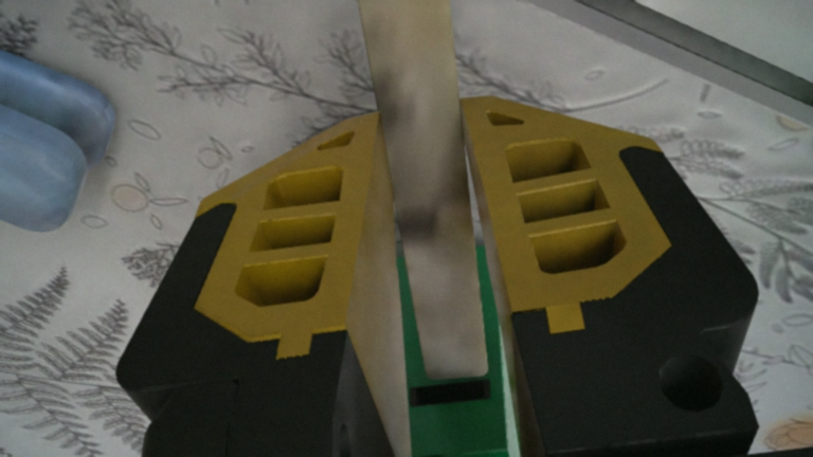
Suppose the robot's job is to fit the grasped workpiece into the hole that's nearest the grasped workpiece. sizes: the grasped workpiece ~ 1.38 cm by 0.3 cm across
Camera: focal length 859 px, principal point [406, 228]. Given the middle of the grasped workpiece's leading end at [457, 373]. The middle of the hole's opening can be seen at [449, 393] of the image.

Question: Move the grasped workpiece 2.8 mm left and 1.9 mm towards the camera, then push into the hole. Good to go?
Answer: No. Swing the grasped workpiece's back end 4° left, pivoting on its leading end. Then make that move, and push it straight in.
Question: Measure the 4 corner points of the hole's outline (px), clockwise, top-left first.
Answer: [416, 388], [483, 380], [484, 398], [415, 405]
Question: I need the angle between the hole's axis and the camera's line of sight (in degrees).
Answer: 38
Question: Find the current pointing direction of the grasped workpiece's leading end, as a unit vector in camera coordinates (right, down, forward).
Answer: [0.13, 0.73, 0.67]
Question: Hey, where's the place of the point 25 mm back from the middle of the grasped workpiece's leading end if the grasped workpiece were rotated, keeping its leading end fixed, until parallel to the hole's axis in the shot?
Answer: [436, 297]
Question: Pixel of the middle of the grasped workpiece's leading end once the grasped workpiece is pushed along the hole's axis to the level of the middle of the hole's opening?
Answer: [459, 383]
